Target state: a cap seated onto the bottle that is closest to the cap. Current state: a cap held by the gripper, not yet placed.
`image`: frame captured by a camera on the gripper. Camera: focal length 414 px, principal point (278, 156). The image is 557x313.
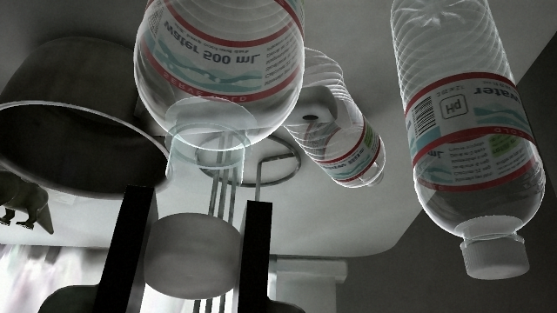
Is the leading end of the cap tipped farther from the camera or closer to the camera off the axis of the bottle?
farther

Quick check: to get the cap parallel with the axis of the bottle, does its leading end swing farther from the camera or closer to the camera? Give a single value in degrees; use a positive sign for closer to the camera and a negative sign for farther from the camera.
15
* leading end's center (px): (195, 242)
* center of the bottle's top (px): (208, 148)
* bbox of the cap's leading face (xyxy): [146, 212, 243, 268]
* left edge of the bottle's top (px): (164, 142)
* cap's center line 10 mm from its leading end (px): (190, 273)
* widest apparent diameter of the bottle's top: 87 px
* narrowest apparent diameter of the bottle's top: 45 px
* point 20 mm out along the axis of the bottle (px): (200, 204)
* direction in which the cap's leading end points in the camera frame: [-0.01, -0.69, 0.72]
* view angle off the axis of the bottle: 58°
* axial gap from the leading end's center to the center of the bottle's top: 3.21 cm
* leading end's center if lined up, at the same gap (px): (195, 242)
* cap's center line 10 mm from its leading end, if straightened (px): (190, 277)
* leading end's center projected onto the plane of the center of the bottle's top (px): (209, 149)
